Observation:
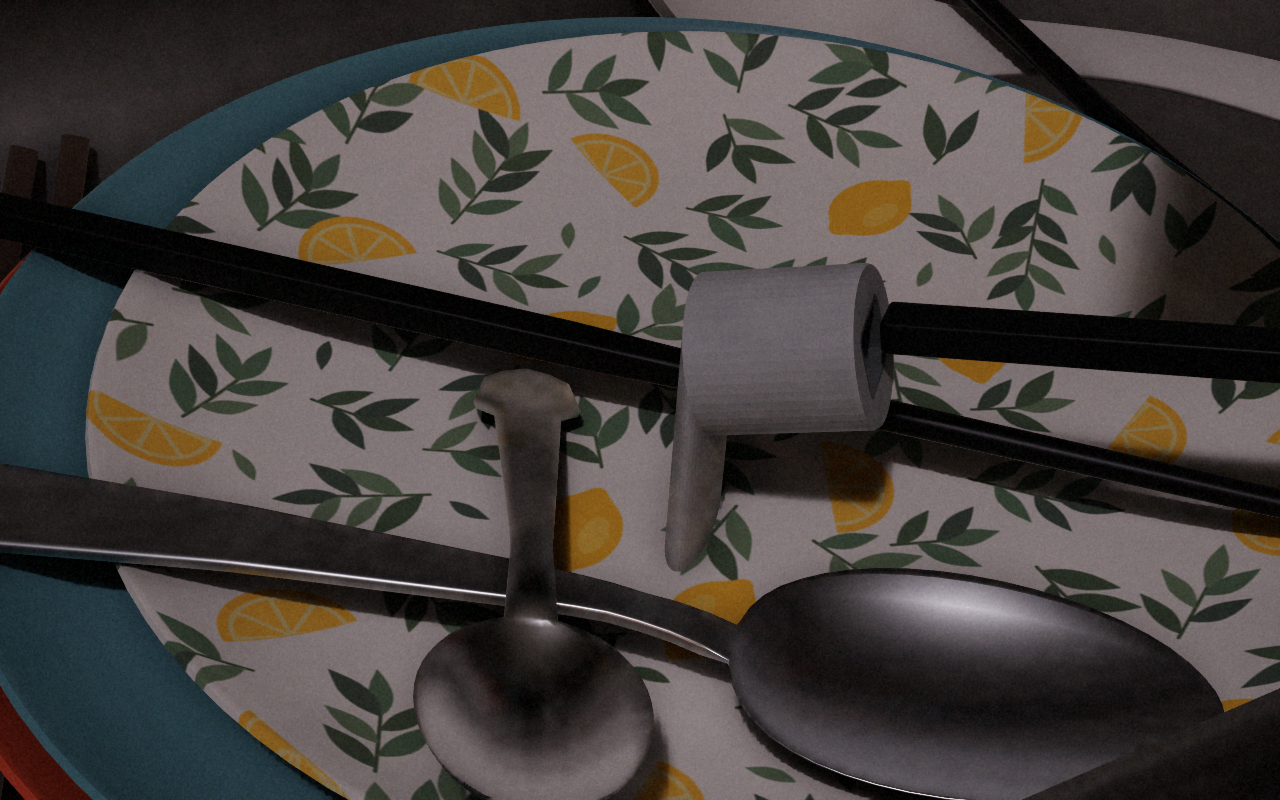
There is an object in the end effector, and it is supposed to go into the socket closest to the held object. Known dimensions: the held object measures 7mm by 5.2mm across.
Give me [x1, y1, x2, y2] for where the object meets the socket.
[800, 170, 1090, 460]
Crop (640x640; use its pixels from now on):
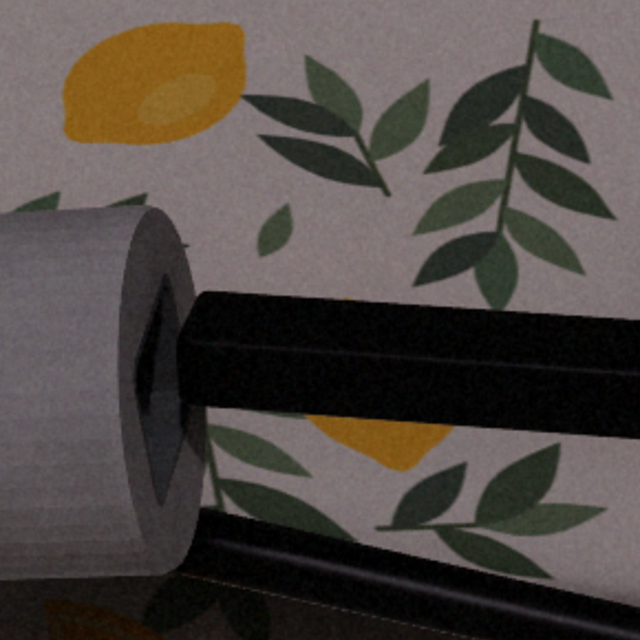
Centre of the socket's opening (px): (163, 389)
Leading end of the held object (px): (186, 346)
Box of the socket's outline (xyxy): [133, 275, 192, 504]
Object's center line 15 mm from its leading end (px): (424, 364)
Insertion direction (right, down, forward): [-0.94, 0.03, 0.34]
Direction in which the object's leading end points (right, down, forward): [-0.95, -0.08, 0.31]
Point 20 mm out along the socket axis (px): (481, 375)
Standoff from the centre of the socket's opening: 1.3 mm
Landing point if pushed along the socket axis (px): (165, 347)
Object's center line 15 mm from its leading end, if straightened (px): (423, 335)

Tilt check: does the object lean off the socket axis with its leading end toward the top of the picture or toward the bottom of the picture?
Up

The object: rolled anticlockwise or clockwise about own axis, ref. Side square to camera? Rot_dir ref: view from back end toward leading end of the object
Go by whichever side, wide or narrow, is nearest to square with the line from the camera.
Anticlockwise

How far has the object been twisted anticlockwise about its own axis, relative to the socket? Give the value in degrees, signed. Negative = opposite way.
-4.8

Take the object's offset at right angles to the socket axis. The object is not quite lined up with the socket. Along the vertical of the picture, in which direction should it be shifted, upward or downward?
Downward

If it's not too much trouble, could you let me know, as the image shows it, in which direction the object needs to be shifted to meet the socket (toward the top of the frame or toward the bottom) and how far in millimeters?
Toward the bottom of the frame, 2.6 mm
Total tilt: 6.8 degrees
